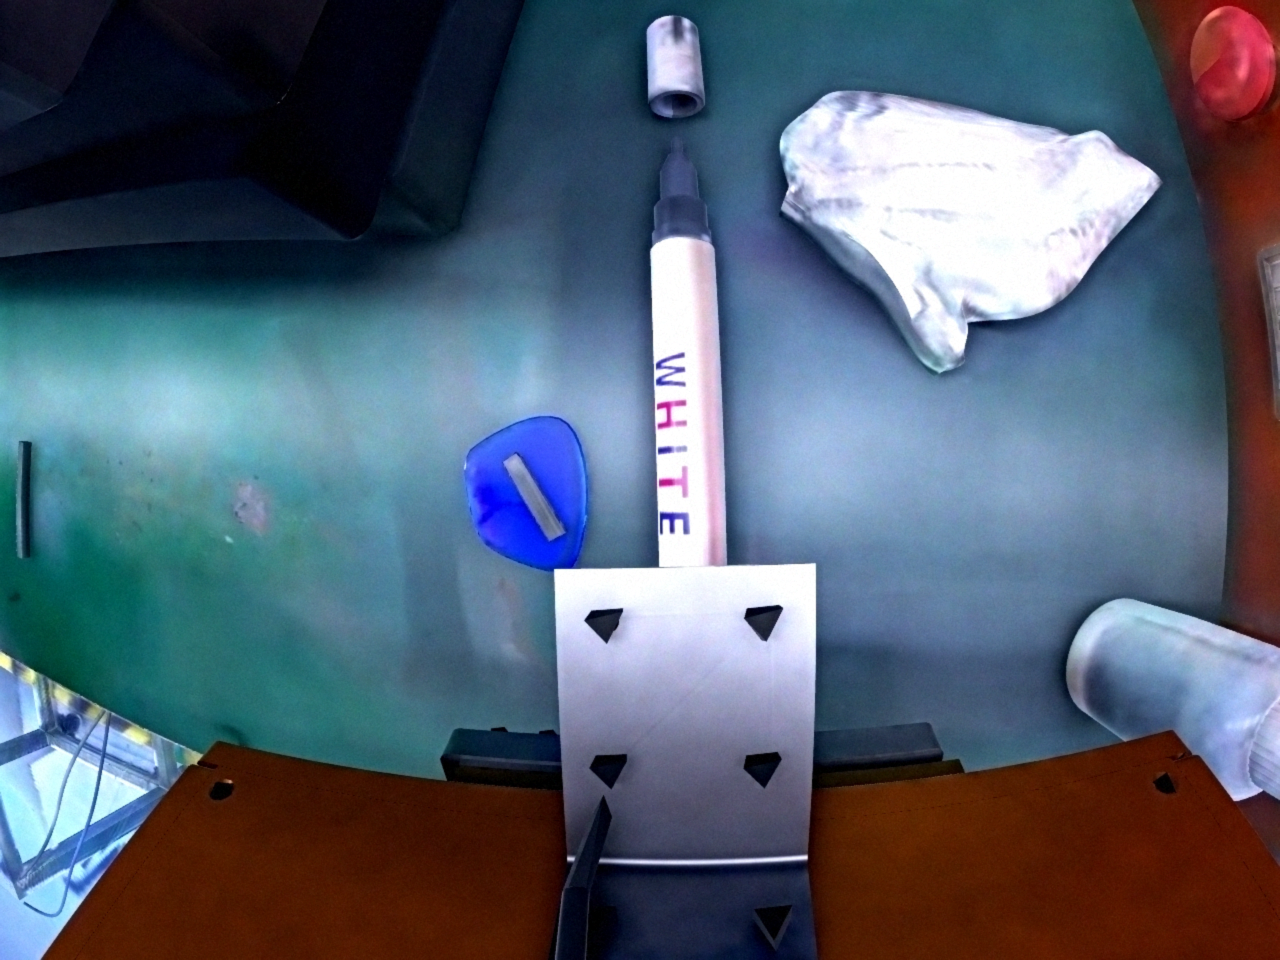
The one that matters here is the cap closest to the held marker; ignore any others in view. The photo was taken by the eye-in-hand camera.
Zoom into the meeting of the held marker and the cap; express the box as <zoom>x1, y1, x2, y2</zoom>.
<zoom>620, 80, 800, 260</zoom>
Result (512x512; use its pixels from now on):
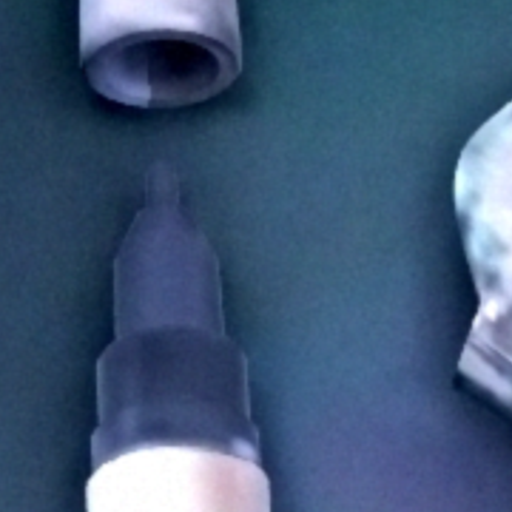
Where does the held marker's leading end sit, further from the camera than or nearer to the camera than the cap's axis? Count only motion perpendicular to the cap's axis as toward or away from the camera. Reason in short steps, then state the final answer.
Leading end at [160, 161], cap at [161, 69]
Gap along the axis ≈ 9.5 mm
Pushed straight in, it lands at [155, 79]
Its miss has a component of 9.9 px further from the camera
Scale that way ≈ 5.29 px/mm
Offset = 9.9 / 5.29 = 1.9 mm
=> further
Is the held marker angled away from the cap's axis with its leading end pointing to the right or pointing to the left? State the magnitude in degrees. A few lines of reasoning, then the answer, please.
Leading end at [160, 161]
30 mm back along its center line: [175, 438]
If it were straight, that would be at [174, 444]
The difference has a component of 0.6 px to the right
At about 11.14 px/mm, that's 0.6 / 11.14 = 0.1 mm
Its rear end leans asin(0.1 / 30) = 0° that way
=> 0°
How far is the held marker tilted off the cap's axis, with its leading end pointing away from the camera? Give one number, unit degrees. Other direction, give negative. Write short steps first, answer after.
If it were straight, the held marker would be seen about 60° from end-on
It's seen about 57° from end-on
Its rear end leans 60 - 57 = 3° nearer to the camera, so its leading end points further from the camera
=> 3
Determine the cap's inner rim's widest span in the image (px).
117
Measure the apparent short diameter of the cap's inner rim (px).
60
